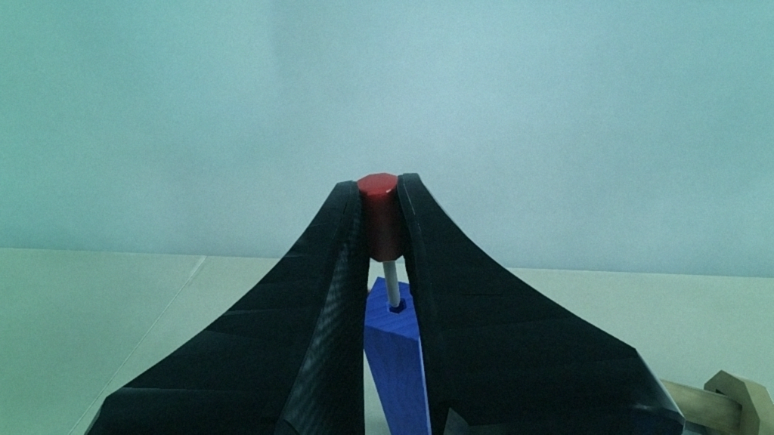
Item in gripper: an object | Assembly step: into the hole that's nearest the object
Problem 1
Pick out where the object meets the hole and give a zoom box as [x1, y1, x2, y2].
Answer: [340, 210, 470, 340]
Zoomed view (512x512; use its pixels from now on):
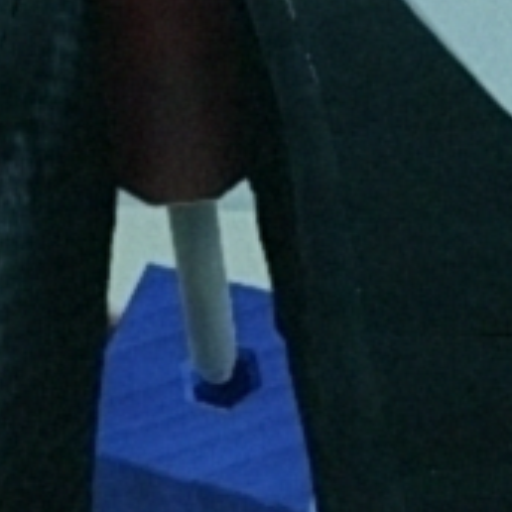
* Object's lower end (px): (217, 377)
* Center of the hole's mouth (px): (221, 375)
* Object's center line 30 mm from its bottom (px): (176, 98)
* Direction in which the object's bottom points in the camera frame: [0.12, 0.86, 0.50]
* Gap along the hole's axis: 0.48 cm
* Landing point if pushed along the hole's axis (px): (222, 407)

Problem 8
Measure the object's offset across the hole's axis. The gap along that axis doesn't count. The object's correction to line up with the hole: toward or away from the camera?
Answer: Away

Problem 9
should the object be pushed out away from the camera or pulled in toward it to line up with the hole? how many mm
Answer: pushed out away from the camera, 3.4 mm

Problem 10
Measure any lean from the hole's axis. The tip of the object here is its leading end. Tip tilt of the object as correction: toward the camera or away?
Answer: As correction, the tip should be tilted 9° away from the camera.

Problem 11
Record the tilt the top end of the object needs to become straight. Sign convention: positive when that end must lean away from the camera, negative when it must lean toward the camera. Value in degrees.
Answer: -9°
